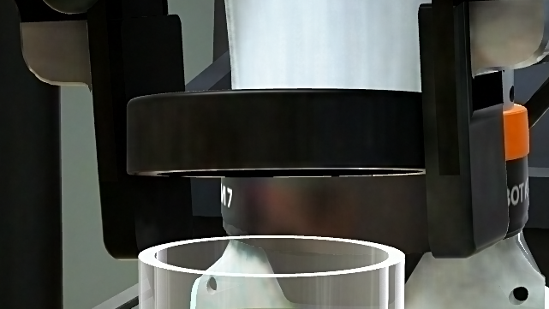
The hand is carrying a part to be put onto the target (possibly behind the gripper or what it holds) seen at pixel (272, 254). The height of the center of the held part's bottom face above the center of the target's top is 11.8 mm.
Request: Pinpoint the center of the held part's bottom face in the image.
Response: [290, 173]
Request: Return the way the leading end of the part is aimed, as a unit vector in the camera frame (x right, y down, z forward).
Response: [0.01, 1.00, -0.01]
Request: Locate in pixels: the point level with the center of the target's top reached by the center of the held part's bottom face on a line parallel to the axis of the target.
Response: [290, 248]
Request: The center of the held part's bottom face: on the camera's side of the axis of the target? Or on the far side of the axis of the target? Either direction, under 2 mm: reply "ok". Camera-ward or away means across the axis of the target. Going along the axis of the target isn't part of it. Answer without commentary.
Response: Far side
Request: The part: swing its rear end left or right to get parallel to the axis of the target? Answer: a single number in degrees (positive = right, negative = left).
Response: 1
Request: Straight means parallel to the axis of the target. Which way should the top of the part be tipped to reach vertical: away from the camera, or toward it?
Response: toward
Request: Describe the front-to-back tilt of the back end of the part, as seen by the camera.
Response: Leaning away from the camera
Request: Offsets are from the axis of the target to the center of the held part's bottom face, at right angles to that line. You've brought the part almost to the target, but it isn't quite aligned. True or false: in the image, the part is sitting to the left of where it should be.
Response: False
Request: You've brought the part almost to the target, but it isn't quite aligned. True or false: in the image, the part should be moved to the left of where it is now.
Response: True
